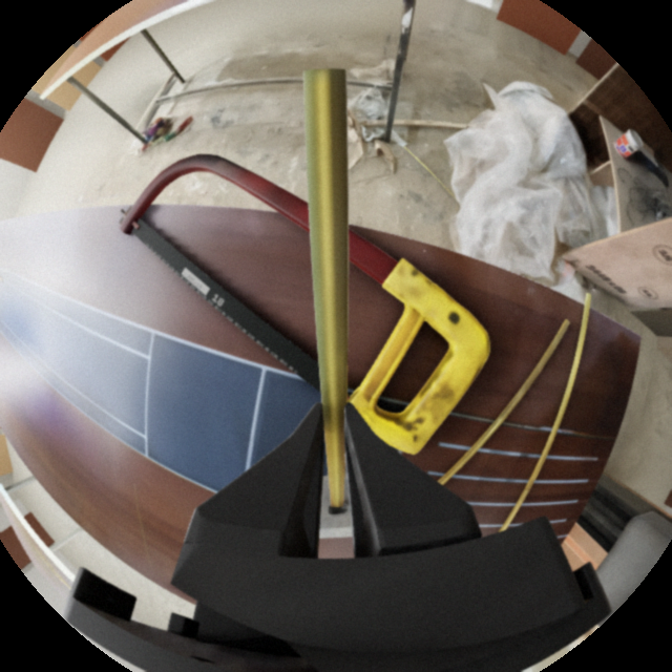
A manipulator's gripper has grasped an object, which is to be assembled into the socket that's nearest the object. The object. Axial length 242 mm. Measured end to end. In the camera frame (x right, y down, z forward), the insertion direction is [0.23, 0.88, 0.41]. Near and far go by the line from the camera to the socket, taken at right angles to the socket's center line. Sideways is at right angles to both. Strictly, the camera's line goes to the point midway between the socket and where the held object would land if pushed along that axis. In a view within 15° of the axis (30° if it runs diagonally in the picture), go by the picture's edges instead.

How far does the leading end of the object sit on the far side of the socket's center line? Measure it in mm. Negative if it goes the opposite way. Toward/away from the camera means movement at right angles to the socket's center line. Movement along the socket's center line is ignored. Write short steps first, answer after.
Leading end at (337, 504), socket at (337, 508)
Gap along the axis ≈ 1.9 mm
Pushed straight in, it lands at (337, 505)
Its miss has a component of 3.1 px away from the camera
Scale that way ≈ 1.02 px/mm
Offset = 3.1 / 1.02 = 3.0 mm
Answer: 3.0
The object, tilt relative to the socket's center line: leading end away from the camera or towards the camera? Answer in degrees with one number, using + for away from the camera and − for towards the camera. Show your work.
Leading end at (337, 504)
50 mm back along its center line: (336, 481)
If it were straight, that would be at (320, 469)
The difference has a component of 15.2 px towards the camera
At about 1.17 px/mm, that's 15.2 / 1.17 = 13.0 mm
Its tail end leans asin(13.0 / 50) = 15° that way, so its leading end points away from the camera
Answer: 15
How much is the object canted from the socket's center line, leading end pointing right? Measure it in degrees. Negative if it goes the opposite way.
-7
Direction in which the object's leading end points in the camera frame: [0.01, 0.80, 0.59]
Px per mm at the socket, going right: 1.3
